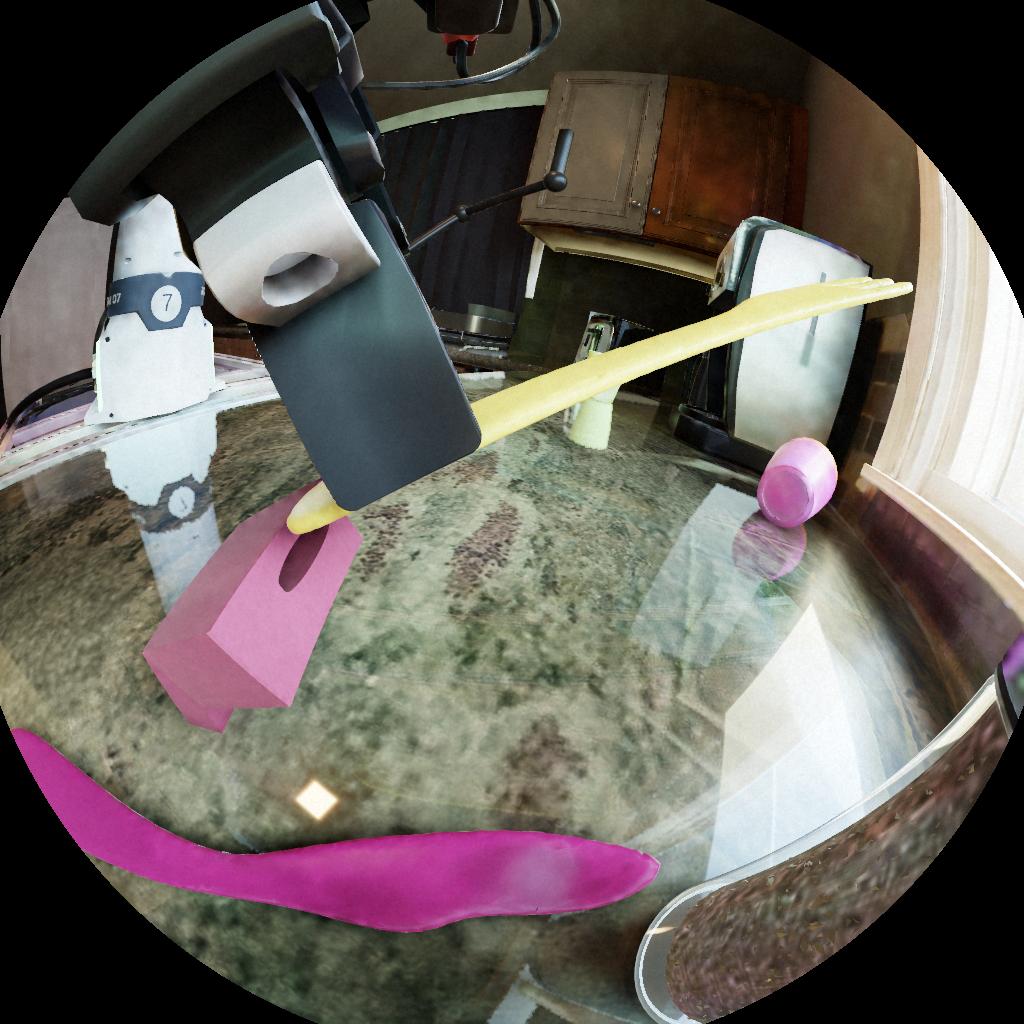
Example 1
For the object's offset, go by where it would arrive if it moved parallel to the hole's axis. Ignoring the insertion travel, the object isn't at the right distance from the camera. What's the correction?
Move it farther from the camera.
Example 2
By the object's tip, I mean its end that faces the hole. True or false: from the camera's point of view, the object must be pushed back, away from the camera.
True
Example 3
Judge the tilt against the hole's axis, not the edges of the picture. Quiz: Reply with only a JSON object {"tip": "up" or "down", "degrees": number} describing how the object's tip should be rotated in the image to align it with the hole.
{"tip": "up", "degrees": 3}
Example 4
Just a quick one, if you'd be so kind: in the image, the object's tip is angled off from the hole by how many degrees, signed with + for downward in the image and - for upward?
+3°
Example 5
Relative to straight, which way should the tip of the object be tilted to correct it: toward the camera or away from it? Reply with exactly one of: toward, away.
away
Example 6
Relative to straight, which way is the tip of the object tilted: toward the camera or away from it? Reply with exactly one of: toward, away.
toward
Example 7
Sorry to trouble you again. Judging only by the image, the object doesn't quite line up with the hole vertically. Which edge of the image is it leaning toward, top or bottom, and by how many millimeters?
Top, 7.1 mm
